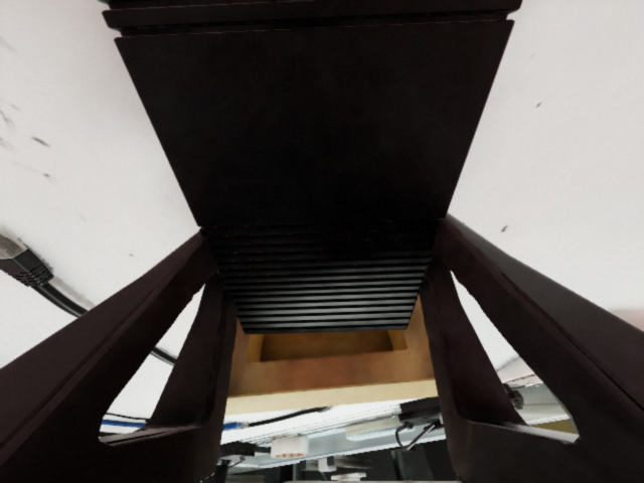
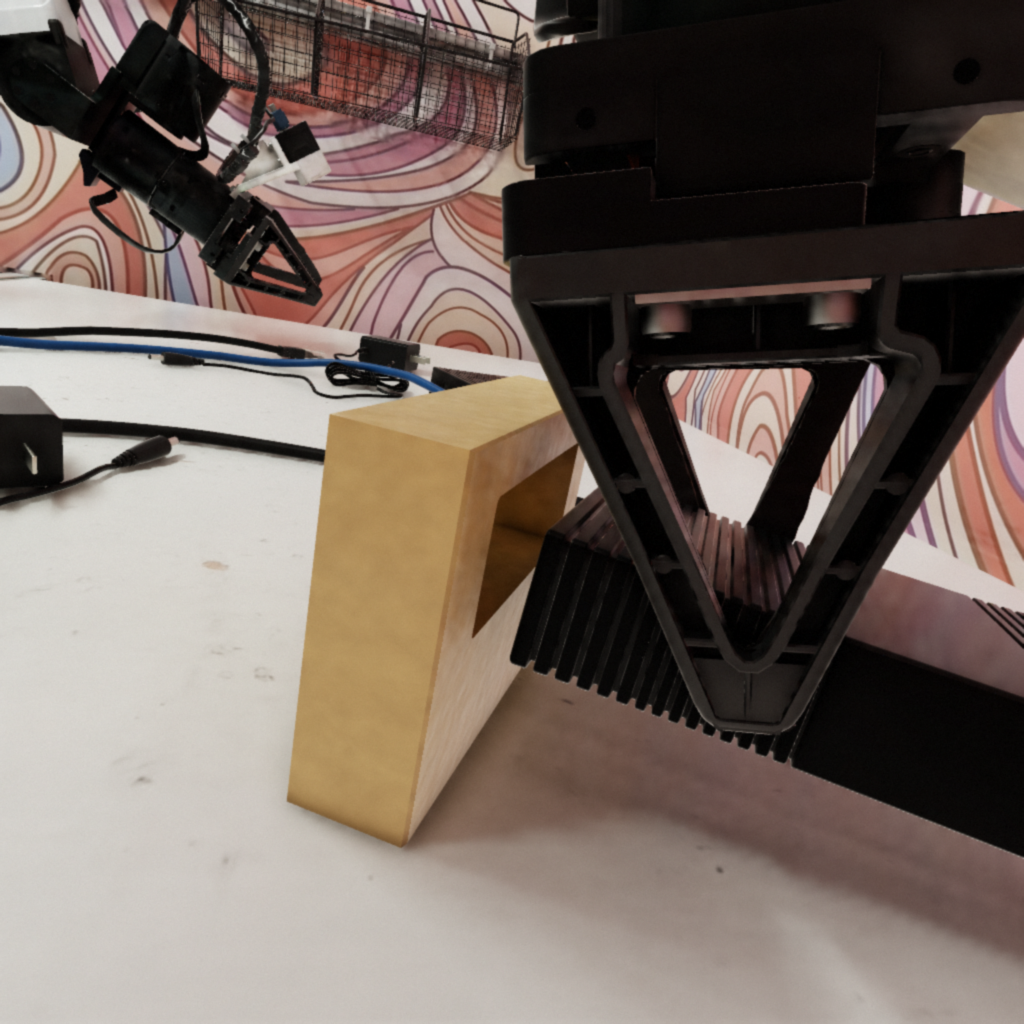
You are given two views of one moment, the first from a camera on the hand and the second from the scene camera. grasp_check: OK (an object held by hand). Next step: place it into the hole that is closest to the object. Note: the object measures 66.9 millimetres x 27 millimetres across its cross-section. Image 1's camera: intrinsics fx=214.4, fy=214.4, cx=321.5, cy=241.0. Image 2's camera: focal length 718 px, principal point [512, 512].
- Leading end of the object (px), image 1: [324, 306]
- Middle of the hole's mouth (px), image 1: [325, 324]
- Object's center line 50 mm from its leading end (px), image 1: [320, 208]
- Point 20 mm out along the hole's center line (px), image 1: [323, 299]
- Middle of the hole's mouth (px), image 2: [534, 524]
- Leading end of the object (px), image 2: [563, 552]
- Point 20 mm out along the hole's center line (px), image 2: [621, 548]
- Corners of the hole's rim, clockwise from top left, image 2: [498, 497], [579, 441], [557, 540], [471, 640]
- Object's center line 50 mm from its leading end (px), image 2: [790, 631]
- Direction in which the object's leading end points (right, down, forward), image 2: [-0.92, -0.31, 0.23]
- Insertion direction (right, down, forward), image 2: [-0.94, -0.26, 0.23]
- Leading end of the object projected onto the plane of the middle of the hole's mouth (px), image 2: [530, 543]
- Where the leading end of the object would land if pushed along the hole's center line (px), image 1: [325, 315]
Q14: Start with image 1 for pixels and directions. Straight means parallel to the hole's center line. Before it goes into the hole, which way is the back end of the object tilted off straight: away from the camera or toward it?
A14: The back end is tilted 3° away from the camera.
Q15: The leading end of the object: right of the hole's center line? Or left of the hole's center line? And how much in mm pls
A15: Right, 0.4 mm
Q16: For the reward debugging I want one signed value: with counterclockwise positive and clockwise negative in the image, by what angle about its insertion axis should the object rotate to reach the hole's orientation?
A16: 3°
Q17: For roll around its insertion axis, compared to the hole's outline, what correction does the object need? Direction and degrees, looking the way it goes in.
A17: Counterclockwise 3°
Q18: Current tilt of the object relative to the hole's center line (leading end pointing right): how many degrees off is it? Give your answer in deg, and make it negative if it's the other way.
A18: -1
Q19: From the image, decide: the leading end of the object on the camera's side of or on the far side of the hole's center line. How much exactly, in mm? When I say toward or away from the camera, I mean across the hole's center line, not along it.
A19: Far side, 4.5 mm
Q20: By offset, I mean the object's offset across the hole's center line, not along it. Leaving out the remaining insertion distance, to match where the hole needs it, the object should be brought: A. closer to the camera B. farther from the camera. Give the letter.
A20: A
